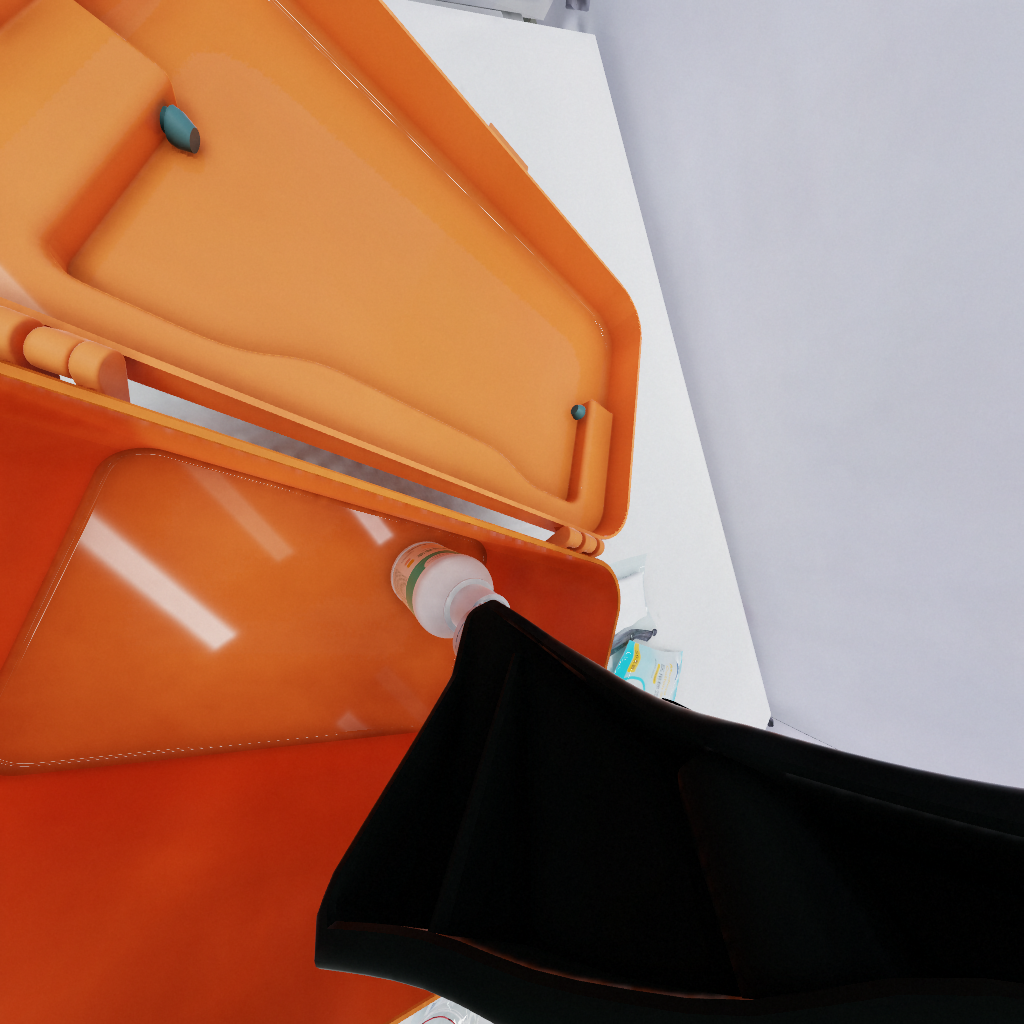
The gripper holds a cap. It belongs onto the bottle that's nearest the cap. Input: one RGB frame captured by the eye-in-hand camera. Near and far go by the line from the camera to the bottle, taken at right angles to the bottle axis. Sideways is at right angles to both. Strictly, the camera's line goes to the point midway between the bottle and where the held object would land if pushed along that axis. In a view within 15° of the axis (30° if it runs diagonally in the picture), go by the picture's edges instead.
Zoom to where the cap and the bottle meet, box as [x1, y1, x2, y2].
[390, 570, 540, 720]
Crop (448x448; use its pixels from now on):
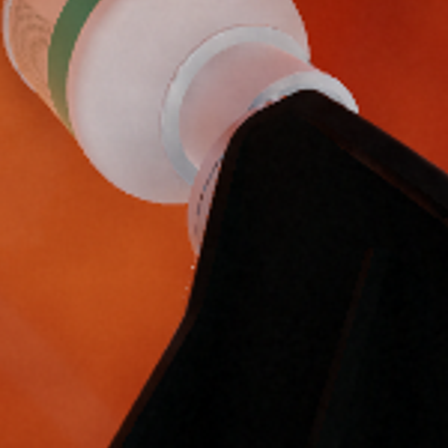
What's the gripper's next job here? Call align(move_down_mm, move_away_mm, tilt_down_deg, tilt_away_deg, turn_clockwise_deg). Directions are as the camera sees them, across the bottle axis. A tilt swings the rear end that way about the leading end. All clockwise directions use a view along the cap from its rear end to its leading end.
align(-5.9, 2.1, -5, -1, 0)
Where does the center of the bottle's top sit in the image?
(298, 148)
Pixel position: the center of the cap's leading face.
(282, 190)
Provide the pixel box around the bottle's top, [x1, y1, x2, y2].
[227, 72, 362, 225]
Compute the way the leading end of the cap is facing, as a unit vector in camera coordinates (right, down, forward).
[-0.51, -0.12, 0.85]
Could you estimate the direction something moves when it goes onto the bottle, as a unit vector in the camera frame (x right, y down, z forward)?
[-0.55, -0.05, 0.83]
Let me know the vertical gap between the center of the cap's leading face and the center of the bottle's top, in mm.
5.3 mm
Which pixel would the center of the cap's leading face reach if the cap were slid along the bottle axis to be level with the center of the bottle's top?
(265, 176)
